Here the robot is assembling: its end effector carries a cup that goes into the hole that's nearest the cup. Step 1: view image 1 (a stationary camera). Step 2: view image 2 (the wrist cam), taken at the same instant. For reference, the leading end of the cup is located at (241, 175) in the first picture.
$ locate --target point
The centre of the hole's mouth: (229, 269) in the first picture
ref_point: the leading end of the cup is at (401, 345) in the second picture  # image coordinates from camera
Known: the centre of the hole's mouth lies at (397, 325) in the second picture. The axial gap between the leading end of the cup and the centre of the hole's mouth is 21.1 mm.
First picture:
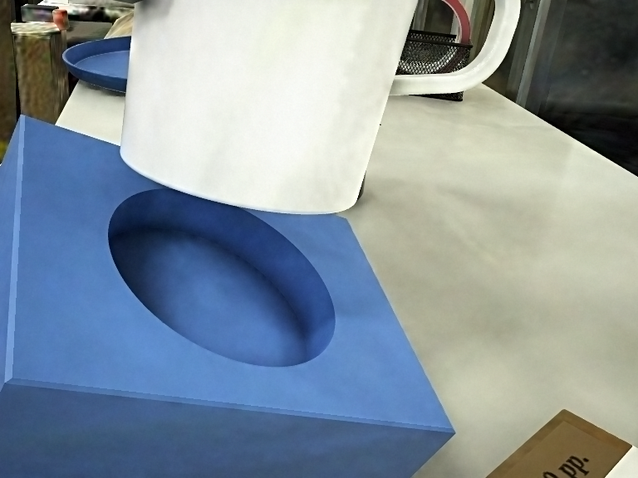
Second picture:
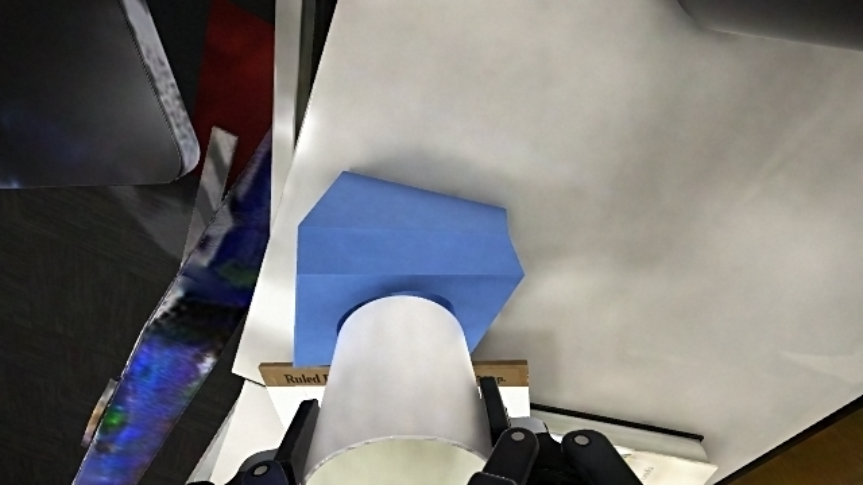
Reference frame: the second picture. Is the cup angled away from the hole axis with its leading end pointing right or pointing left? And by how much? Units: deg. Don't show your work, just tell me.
6° right
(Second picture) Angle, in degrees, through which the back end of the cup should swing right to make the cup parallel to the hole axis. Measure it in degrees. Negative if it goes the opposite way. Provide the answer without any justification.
6
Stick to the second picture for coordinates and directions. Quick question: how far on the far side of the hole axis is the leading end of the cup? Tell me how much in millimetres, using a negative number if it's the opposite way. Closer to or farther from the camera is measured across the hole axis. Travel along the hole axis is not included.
-16.0
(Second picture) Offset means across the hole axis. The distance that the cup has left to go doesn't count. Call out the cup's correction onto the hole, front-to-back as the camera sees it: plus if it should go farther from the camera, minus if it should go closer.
+16.0 mm
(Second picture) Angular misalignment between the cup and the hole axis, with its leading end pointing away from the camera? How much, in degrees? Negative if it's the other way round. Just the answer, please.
22
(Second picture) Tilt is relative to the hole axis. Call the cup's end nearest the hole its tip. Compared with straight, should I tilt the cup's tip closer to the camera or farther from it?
Closer to the camera.
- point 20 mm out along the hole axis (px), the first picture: (264, 216)
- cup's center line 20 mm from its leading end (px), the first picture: (255, 104)
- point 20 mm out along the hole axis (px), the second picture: (402, 357)
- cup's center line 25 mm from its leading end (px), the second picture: (401, 383)
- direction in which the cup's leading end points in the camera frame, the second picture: [-0.07, -0.48, 0.88]
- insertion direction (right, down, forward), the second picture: [-0.19, -0.75, 0.63]
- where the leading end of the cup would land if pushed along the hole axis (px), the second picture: (396, 311)
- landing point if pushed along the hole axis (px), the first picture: (208, 230)
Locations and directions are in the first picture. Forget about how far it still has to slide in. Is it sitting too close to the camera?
No
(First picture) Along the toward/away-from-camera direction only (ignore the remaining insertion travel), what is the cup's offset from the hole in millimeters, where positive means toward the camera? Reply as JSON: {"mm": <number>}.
{"mm": -11.5}
